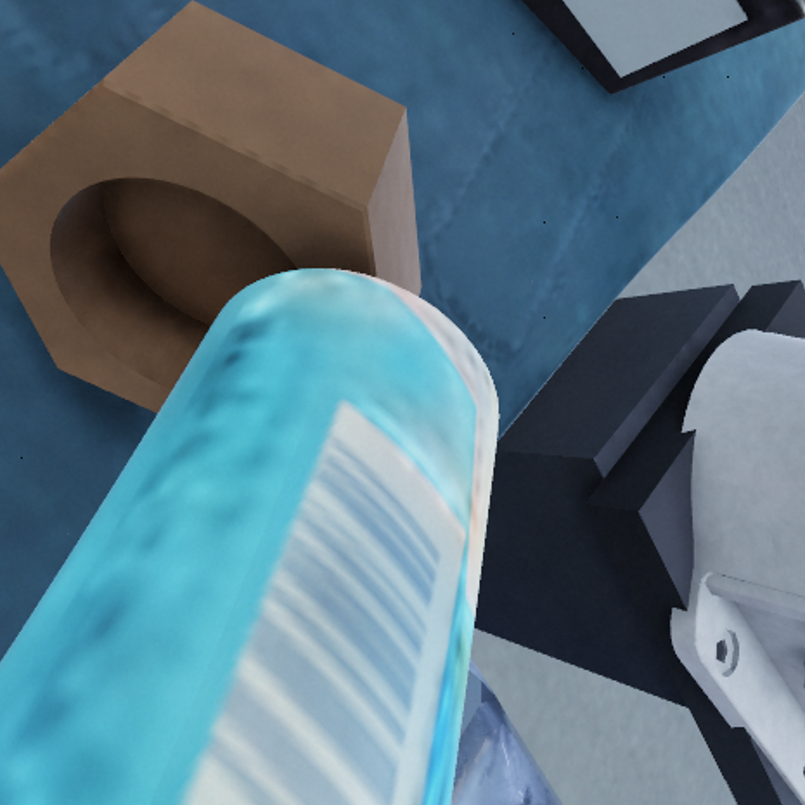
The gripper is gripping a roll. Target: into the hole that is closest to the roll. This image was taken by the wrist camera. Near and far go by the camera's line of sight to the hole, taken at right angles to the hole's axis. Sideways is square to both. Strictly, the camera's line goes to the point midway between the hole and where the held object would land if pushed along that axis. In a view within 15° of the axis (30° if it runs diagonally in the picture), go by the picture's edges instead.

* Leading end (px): [352, 387]
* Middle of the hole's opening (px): [182, 304]
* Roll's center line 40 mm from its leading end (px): [261, 632]
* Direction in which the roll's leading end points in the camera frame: [0.27, -0.58, 0.77]
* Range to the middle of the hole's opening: 12.5 cm
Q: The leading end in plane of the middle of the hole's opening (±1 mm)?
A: No
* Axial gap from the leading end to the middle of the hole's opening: 10.5 mm
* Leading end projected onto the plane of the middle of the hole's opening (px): [367, 339]
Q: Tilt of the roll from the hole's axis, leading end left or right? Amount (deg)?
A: Right, 3°
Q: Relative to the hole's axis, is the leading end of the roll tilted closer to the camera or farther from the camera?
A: Farther
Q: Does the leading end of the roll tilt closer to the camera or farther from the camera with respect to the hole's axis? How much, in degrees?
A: Farther, 4°
